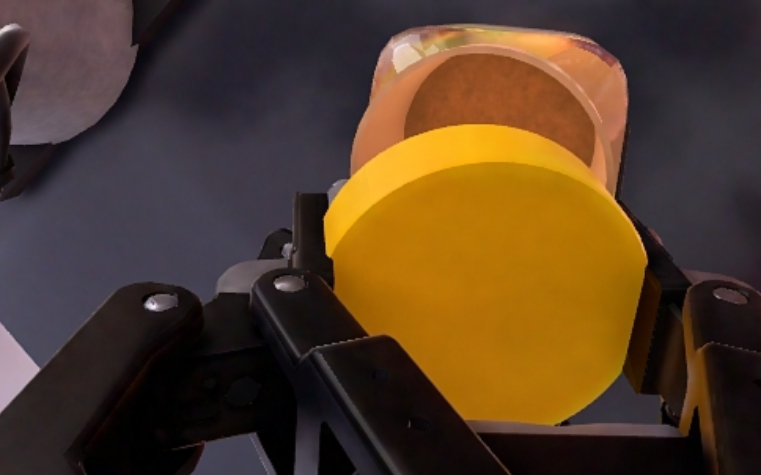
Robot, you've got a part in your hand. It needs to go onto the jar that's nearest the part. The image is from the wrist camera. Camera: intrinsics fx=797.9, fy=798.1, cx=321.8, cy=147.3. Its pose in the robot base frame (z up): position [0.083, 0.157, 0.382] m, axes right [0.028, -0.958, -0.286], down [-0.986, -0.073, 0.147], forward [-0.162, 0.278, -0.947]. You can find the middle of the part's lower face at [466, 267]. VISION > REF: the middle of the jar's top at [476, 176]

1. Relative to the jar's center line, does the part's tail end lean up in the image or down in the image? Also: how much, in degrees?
down, 14°
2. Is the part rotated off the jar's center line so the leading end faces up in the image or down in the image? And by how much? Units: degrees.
up, 14°
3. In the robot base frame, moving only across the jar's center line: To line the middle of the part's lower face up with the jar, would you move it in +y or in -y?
+y
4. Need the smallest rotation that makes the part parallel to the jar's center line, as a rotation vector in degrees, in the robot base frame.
[-17, 14, 0]
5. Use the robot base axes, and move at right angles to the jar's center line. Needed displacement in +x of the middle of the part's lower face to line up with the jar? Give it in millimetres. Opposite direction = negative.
15
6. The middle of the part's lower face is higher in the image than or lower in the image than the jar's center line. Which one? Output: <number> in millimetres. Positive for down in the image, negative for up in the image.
15
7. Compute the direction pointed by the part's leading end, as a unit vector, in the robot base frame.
[0.23, 0.30, -0.93]
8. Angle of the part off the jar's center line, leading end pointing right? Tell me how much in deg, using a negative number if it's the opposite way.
-17
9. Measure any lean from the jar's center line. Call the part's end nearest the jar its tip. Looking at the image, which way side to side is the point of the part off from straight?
Left
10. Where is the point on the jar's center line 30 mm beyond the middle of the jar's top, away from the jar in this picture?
[458, 208]
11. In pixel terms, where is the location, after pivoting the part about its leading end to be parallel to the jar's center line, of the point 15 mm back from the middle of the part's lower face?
[456, 292]
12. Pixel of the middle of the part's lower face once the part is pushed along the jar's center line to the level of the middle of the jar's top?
[475, 246]
